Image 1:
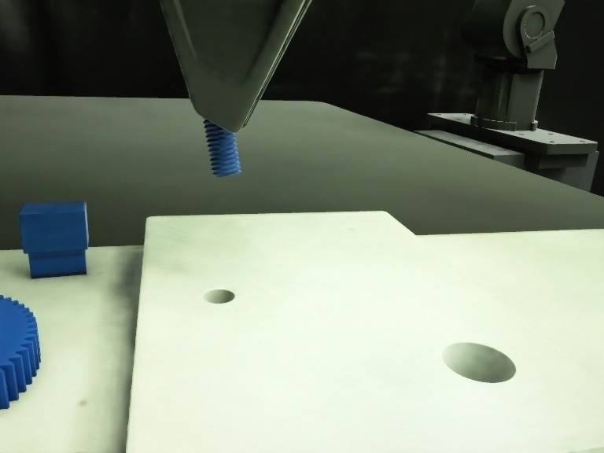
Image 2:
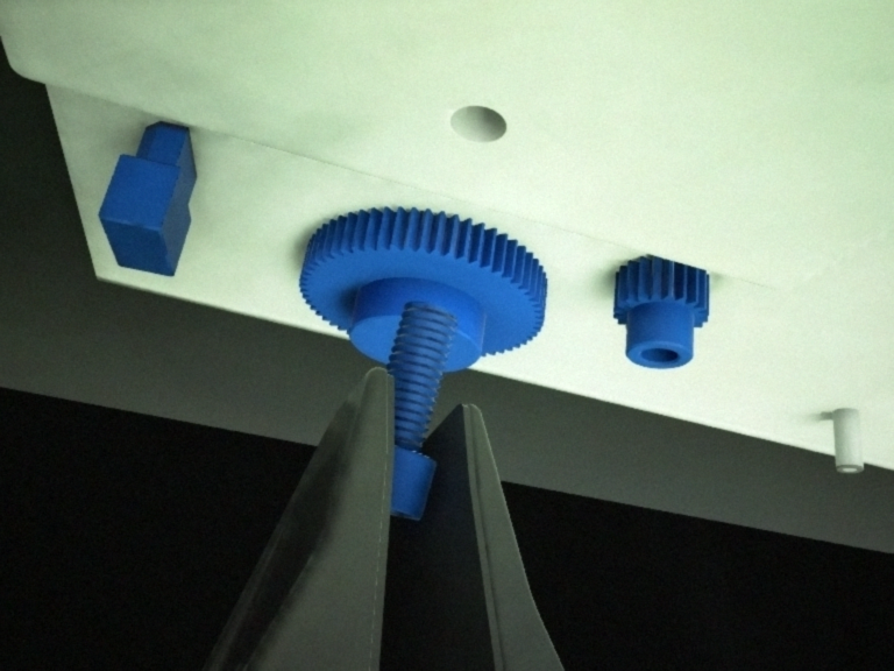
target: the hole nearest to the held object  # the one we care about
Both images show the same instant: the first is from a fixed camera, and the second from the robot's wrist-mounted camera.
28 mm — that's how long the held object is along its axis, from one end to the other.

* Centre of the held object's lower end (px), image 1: (227, 173)
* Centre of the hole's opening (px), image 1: (218, 295)
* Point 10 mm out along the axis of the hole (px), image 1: (219, 264)
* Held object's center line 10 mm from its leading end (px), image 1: (220, 137)
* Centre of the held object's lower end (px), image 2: (431, 312)
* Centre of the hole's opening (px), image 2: (478, 125)
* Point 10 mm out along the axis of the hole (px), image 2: (470, 176)
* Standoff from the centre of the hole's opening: 36 mm
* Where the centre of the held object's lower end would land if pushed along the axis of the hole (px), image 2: (464, 111)
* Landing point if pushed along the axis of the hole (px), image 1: (226, 290)
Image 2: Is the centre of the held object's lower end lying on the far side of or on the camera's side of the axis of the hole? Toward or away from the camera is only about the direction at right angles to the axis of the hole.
Camera's side
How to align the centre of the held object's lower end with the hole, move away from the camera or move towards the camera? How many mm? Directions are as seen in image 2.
Away, 3 mm
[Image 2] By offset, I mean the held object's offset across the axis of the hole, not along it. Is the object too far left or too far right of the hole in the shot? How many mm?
Left, 2 mm
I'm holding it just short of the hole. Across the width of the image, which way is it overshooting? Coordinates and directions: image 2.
To the left.
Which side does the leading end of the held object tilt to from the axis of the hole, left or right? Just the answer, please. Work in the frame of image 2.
Right
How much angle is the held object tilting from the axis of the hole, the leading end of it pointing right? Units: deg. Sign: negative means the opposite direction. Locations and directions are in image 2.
7
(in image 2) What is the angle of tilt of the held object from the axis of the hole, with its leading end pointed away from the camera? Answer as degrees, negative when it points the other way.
-8
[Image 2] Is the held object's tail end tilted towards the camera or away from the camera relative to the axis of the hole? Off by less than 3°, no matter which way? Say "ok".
Away
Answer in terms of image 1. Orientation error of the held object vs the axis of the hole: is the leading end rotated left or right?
Right
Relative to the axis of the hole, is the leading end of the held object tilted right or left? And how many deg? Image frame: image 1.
Right, 10°
